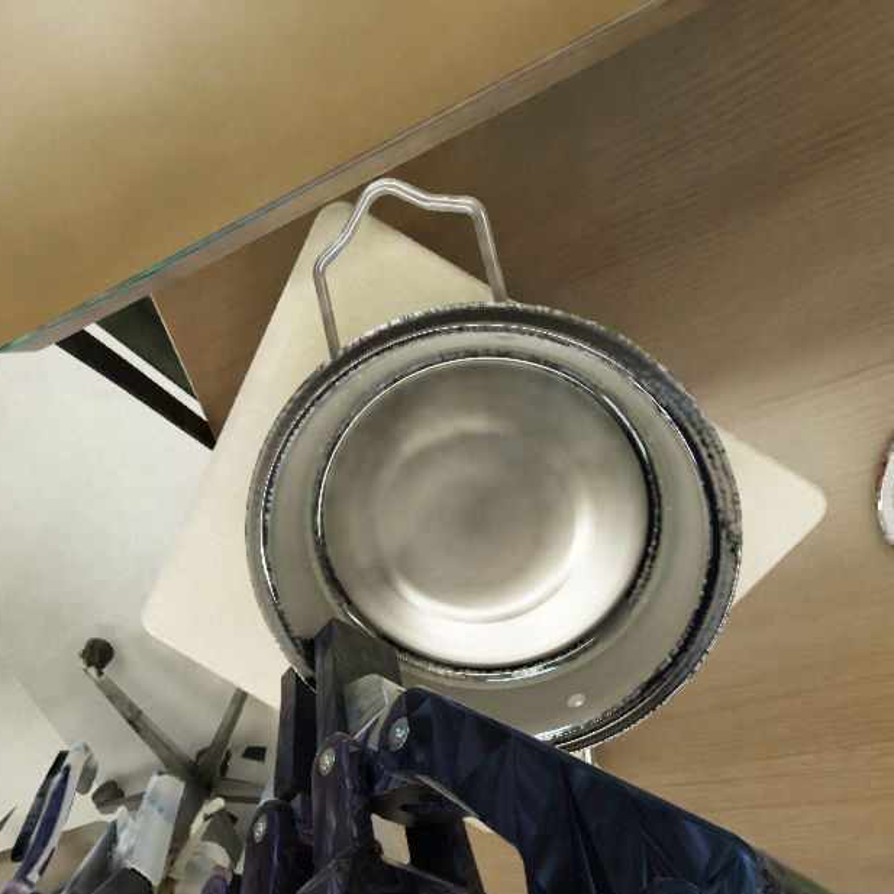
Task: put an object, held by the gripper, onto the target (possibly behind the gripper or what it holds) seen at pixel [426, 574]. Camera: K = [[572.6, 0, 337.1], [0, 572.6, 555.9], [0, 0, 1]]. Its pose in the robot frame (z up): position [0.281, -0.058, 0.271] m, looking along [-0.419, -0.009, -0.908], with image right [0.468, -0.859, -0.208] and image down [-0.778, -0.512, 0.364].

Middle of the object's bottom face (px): [473, 525]
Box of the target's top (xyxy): [133, 186, 844, 841]
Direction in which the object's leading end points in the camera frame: [0.28, -0.30, 0.91]
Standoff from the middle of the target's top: 0.018 m
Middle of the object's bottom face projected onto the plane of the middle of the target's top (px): [472, 505]

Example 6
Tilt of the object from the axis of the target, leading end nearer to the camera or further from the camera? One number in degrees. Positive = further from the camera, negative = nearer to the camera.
3

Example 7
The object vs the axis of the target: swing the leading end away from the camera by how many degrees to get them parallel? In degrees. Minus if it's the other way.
-3

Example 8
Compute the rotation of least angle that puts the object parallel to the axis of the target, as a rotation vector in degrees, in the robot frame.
[5, -1, 0]

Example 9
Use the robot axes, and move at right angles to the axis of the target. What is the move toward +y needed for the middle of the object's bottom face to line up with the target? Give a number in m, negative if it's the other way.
-0.001

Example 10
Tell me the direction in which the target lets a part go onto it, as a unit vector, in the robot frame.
[0.00, 0.00, -1.00]

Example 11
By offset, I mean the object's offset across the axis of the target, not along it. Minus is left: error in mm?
11 mm

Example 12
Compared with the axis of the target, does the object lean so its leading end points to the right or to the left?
Right

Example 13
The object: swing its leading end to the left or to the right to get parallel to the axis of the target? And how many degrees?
Left, 4 degrees

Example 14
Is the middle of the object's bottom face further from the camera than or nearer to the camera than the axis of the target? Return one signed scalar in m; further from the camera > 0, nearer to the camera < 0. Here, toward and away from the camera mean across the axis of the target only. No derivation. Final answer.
-0.023

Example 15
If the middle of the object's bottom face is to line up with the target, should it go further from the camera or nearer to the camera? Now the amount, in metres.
Further, 0.023 m
